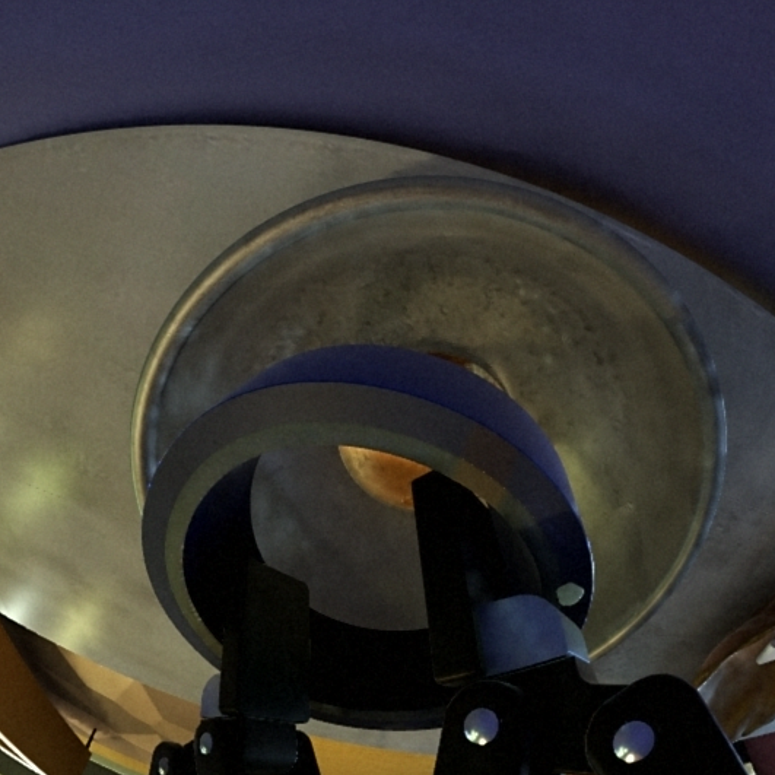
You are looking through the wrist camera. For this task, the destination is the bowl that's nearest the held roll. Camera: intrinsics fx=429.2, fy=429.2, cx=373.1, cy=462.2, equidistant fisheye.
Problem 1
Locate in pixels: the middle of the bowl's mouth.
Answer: x=434, y=542
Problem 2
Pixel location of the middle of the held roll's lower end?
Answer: x=375, y=547
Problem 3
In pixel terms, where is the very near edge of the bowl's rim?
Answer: x=448, y=197
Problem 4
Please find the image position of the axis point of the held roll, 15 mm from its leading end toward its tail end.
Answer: x=364, y=589
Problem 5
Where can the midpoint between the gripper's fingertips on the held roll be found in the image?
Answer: x=350, y=532
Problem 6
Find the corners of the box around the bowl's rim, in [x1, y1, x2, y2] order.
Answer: [146, 202, 715, 701]
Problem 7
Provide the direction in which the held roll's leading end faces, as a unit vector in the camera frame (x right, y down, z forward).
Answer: [0.15, -0.44, 0.88]
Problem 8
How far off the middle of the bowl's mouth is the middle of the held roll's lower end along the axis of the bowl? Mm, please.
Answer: 21 mm
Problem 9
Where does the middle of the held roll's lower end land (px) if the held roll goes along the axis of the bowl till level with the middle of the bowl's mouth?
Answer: x=381, y=501
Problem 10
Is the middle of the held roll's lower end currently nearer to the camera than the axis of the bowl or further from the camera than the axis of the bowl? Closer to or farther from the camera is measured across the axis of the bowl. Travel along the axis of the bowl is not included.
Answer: nearer
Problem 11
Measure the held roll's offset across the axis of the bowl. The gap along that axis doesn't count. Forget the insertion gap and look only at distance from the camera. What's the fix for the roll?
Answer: Move it away from the camera.
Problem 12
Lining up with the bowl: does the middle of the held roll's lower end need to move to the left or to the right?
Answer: right
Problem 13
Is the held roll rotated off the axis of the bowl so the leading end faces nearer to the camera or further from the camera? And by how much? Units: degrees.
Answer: 2 degrees further
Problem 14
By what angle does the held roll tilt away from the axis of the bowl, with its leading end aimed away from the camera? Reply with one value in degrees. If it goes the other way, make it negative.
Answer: +2
